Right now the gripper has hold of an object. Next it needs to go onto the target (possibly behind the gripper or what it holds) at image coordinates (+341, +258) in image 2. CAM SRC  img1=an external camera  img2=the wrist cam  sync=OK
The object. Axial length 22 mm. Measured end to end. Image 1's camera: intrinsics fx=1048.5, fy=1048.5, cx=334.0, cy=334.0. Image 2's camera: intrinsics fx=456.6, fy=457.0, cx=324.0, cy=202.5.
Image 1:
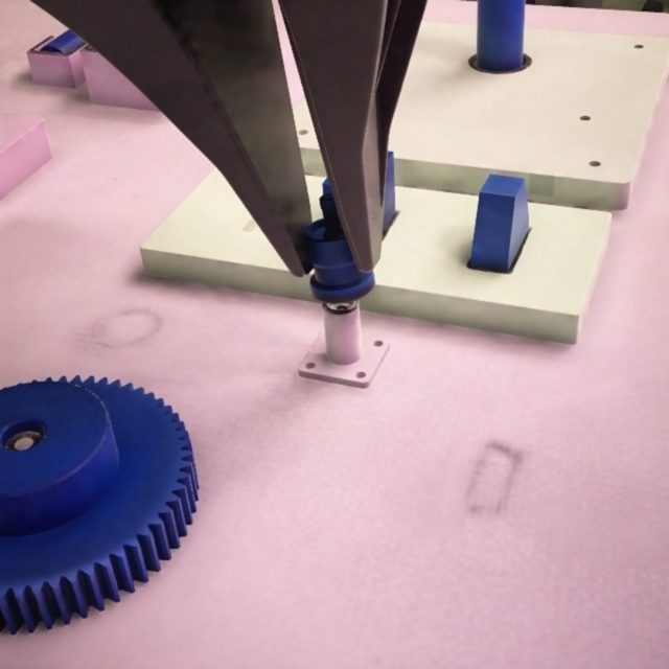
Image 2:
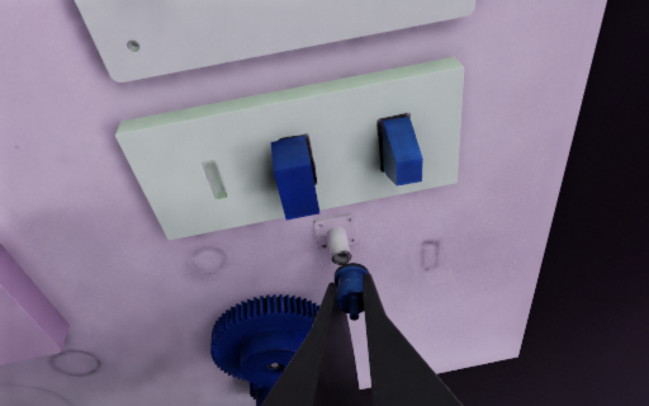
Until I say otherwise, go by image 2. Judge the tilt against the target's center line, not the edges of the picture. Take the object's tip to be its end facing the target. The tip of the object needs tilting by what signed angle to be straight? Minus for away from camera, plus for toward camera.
+5.4°
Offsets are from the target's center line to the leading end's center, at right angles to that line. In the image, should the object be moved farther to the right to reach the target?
No
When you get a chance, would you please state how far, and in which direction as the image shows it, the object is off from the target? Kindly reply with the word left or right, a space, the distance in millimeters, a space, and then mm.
right 2.3 mm
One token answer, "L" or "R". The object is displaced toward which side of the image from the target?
R
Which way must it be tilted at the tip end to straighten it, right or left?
left
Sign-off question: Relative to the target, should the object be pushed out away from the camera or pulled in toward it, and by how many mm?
In toward the camera, 3.9 mm
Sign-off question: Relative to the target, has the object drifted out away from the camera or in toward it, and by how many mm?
Out away from the camera, 3.9 mm
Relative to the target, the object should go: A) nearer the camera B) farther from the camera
A
